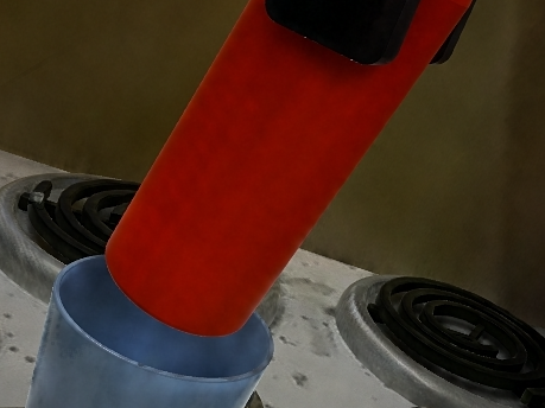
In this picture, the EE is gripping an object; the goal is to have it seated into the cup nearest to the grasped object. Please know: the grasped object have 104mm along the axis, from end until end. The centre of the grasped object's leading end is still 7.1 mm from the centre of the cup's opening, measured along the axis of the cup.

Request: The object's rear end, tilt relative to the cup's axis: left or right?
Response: Right

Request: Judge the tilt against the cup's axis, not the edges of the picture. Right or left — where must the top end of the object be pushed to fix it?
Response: It must be pushed to the left.

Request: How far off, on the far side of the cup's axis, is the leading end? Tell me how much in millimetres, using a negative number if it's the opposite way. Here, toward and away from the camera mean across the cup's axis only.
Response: 0

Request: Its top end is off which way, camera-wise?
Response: Toward the camera.

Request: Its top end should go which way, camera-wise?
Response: Away from the camera.

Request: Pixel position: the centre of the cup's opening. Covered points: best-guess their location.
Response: (168, 313)

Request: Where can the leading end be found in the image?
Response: (175, 285)

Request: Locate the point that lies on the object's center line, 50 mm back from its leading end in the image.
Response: (300, 92)

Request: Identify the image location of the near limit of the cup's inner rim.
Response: (148, 367)

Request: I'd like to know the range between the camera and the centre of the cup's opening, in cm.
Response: 19.0 cm

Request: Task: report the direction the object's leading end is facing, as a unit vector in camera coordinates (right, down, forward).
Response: [-0.55, 0.76, 0.35]

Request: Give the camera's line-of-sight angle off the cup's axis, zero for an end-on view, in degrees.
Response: 62 deg

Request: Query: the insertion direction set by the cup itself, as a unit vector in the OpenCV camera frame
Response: [-0.38, 0.87, 0.31]

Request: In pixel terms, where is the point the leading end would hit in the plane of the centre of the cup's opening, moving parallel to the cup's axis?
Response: (165, 313)

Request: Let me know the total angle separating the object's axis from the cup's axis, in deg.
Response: 12 deg
